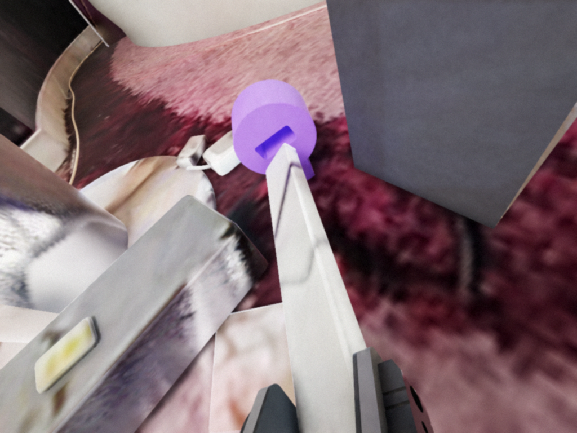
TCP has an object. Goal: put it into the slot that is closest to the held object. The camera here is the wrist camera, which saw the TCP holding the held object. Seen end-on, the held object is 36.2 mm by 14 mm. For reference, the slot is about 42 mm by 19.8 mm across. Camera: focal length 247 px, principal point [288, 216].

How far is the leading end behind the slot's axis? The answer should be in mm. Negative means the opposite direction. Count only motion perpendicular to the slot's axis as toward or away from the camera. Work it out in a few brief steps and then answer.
Leading end at [279, 159], slot at [275, 143]
Gap along the axis ≈ 19.5 mm
Pushed straight in, it lands at [277, 147]
Its miss has a component of 3.8 px away from the viewer
Scale that way ≈ 0.82 px/mm
Offset = 3.8 / 0.82 = 4.6 mm
Final answer: 4.6
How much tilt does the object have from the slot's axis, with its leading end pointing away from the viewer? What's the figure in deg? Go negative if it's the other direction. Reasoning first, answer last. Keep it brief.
If it were straight, the object would be seen about 40° from end-on
It's seen about 28° from end-on
Its back end leans 40 - 28 = 12° toward the viewer, so its leading end points away from the viewer
Final answer: 12
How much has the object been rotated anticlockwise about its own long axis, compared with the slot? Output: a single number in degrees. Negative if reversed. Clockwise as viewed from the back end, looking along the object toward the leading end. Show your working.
Across its leading end, its midline runs from [274, 156] to [285, 162]
Matched to the slot, that would run from [275, 154] to [284, 164]
So it's rolled about 20° anticlockwise
Final answer: 20
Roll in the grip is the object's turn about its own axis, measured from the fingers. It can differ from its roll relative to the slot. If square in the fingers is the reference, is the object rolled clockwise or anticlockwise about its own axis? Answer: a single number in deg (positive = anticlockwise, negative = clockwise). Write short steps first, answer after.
Across its leading end, its midline runs from [274, 156] to [285, 162]
Square in the fingers, that would run from [275, 154] to [284, 164]
So it's rolled about 20° anticlockwise
Final answer: 20
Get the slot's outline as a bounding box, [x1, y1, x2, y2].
[253, 124, 298, 160]
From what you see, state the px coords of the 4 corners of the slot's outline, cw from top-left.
[253, 149], [287, 124], [298, 138], [265, 160]
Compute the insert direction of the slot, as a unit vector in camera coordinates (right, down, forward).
[-0.17, -0.78, 0.60]
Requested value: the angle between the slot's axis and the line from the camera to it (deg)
36°
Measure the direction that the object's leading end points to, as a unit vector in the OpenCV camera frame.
[-0.14, -0.64, 0.75]
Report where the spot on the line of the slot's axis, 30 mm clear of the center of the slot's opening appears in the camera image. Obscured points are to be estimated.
[280, 162]
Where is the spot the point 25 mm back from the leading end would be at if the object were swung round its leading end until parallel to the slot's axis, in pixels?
[284, 177]
